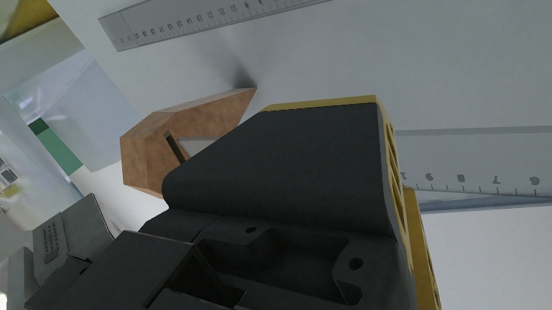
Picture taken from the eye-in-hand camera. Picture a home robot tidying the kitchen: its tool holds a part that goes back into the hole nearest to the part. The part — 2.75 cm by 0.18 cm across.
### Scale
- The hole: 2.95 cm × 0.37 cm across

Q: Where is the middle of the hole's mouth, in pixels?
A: (181, 158)
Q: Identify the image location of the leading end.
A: (191, 158)
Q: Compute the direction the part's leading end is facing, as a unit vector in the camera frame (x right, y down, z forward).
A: [-0.79, -0.01, 0.61]
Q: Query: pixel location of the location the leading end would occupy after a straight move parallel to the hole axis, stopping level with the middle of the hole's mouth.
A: (171, 156)
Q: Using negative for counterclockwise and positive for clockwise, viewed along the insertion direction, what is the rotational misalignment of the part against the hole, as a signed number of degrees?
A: -7.8°
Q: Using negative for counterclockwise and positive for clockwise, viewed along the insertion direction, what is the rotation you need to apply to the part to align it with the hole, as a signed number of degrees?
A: +7.8°
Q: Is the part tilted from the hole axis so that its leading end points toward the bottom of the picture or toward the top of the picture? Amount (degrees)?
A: down, 3.6 deg
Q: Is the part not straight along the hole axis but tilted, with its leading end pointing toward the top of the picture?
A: no
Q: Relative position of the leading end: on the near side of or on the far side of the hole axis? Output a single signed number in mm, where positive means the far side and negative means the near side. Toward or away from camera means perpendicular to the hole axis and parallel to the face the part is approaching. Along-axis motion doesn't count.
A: -6.4
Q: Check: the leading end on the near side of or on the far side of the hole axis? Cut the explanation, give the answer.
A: near side
